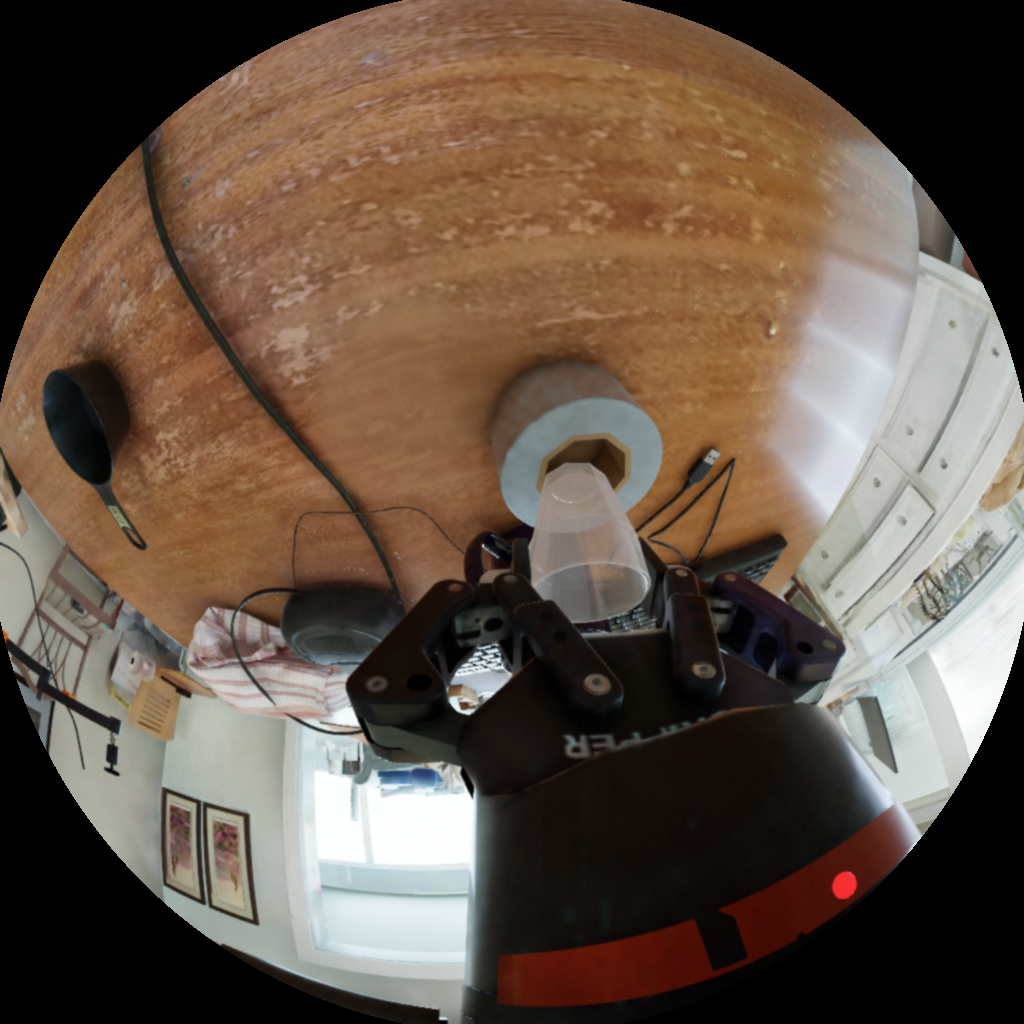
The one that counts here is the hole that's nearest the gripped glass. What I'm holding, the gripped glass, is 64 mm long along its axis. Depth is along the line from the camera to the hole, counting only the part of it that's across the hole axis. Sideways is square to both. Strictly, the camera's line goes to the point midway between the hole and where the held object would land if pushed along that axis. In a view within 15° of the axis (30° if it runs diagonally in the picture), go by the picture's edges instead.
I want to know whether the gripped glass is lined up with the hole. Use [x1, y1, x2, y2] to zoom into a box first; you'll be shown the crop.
[420, 370, 700, 650]
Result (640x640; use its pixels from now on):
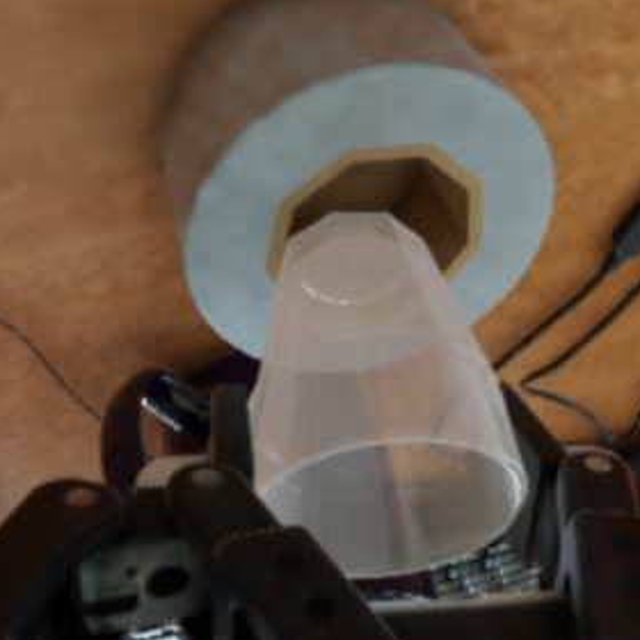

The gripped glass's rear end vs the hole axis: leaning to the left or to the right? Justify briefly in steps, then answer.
Leading end at (352,265)
50 mm back along its center line: (379,453)
If it were straight, that would be at (422,442)
The difference has a component of 43.7 px to the left
At about 5.42 px/mm, that's 43.7 / 5.42 = 8.1 mm
Its rear end leans asin(8.1 / 50) = 9° that way, so its leading end points to the right
Answer: left

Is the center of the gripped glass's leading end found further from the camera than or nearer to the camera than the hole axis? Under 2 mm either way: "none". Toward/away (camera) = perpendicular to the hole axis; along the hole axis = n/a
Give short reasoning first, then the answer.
Leading end at (352,265), hole at (379,240)
Gap along the axis ≈ 8.7 mm
Pushed straight in, it lands at (342,240)
Its miss has a component of 14.0 px nearer to the camera
Scale that way ≈ 3.15 px/mm
Offset = 14.0 / 3.15 = 4.4 mm
Answer: nearer

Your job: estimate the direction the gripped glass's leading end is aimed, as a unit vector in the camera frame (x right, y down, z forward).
[0.01, -0.74, 0.67]

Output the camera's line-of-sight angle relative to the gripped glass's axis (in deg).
44°

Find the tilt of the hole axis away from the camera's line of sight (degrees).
43°
